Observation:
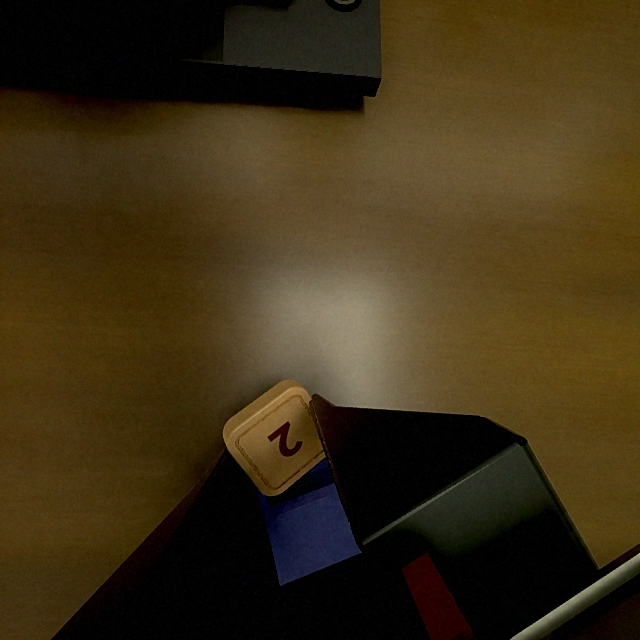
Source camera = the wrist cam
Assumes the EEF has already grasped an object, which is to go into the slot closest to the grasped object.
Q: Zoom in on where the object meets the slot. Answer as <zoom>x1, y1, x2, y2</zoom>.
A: <zoom>160, 300, 440, 580</zoom>
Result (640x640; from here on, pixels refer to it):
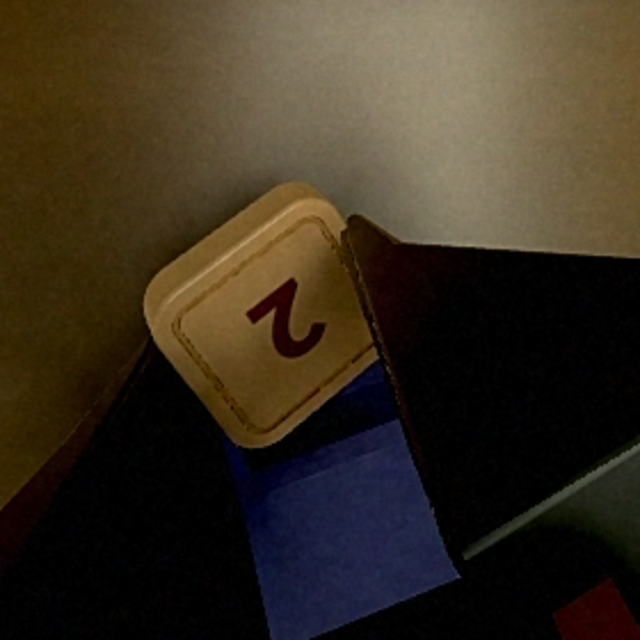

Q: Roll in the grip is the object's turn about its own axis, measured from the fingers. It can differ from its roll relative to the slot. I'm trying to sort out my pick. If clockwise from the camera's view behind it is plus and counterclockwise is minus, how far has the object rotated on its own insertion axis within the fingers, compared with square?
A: -13°

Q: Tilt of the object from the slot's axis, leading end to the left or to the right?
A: right

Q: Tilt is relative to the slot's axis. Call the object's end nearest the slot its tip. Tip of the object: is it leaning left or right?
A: Right.

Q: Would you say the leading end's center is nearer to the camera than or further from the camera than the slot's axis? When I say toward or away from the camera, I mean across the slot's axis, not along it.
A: nearer

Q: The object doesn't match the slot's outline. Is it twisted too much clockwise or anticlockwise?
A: anticlockwise

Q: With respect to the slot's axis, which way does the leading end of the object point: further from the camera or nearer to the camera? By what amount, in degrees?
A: further, 1°

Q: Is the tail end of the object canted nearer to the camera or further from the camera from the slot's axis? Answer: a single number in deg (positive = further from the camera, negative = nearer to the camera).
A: -1

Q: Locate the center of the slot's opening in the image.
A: (328, 422)

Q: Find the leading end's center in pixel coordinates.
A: (325, 382)

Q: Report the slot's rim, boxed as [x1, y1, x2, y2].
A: [235, 372, 423, 478]

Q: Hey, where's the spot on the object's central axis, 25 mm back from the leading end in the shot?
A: (236, 254)

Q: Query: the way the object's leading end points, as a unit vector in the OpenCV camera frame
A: [0.45, 0.82, 0.35]

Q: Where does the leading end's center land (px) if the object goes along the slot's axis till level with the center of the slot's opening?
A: (349, 457)

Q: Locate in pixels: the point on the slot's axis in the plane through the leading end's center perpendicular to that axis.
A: (305, 350)
